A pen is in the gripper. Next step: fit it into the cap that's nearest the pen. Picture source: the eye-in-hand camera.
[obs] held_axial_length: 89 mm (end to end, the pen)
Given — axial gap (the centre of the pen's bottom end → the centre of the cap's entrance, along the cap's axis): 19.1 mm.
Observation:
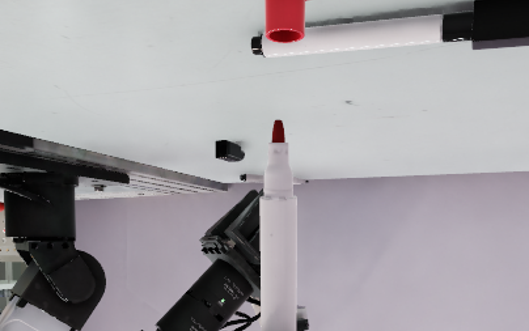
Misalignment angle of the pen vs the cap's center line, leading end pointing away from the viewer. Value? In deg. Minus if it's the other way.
-12
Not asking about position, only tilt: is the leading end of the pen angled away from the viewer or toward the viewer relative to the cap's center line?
toward
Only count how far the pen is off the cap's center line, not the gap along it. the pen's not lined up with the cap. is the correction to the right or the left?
to the right
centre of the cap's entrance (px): (284,36)
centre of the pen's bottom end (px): (278,119)
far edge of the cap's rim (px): (284,42)
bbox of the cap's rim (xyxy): [269, 30, 300, 41]
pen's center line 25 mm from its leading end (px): (278,224)
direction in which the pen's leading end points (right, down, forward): [0.00, -0.96, -0.28]
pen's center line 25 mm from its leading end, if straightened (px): (278,226)
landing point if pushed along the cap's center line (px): (278,36)
